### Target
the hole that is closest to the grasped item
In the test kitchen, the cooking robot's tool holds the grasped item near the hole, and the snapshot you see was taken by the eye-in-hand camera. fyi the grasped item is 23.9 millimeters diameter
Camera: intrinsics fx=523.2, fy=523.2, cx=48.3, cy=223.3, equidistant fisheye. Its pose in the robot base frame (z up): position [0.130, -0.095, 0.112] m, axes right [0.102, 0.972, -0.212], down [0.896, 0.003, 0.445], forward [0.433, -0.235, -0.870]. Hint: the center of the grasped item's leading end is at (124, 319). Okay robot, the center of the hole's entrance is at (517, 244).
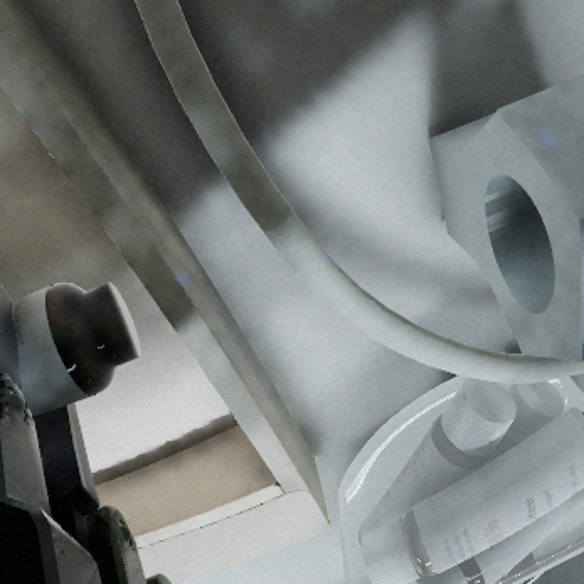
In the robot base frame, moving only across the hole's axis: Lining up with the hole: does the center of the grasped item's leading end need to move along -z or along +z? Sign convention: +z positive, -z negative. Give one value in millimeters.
9.3
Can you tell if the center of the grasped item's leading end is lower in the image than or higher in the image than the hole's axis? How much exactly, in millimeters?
higher, 10.8 mm
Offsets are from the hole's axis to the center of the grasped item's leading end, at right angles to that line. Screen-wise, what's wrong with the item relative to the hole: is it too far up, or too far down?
It's too far up on the screen.
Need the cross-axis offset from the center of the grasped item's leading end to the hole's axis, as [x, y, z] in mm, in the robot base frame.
[6.1, 2.4, 9.3]
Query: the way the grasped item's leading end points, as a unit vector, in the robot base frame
[-0.39, 0.91, -0.14]
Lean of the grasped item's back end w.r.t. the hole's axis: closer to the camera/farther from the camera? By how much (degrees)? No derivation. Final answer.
closer, 5°
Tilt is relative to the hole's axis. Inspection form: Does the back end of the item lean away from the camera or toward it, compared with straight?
The back end leans 5° toward the camera.
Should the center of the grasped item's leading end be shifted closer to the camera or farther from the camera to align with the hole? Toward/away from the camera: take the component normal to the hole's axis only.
closer
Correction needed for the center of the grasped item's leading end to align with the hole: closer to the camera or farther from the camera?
closer
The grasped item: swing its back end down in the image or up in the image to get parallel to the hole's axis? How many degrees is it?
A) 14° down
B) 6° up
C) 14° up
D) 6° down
B
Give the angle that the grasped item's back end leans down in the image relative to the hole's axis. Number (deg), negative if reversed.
6
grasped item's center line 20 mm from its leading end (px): (35, 355)
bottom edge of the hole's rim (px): (536, 314)
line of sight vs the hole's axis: 64°
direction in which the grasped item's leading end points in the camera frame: [0.87, -0.41, -0.26]
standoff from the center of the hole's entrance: 76.0 mm
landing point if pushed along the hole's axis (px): (491, 191)
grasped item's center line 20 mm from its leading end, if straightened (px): (36, 344)
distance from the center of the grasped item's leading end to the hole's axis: 11.4 mm
